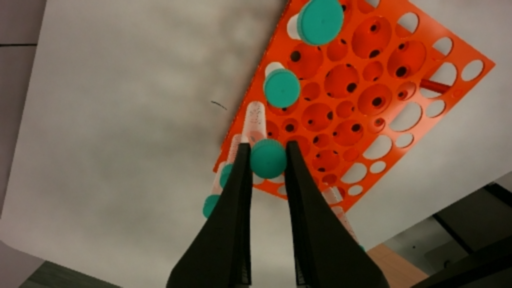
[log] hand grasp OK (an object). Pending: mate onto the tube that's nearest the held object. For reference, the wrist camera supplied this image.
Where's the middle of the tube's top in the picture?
(253, 141)

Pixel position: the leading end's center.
(267, 155)

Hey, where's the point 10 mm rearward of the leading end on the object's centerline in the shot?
(268, 162)

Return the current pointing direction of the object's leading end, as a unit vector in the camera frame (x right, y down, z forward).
[0.05, -0.31, 0.95]

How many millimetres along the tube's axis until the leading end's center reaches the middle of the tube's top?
14 mm

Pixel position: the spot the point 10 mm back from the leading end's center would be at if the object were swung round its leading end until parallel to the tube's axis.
(268, 165)

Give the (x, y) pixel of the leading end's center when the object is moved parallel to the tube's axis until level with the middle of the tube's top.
(267, 143)

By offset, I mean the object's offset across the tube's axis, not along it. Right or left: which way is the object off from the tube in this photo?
It's off to the right.

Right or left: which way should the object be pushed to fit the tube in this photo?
It should be pushed to the left.

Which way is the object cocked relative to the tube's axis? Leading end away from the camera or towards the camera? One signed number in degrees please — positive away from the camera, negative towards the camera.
+11

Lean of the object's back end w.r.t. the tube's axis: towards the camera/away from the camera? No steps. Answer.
Towards
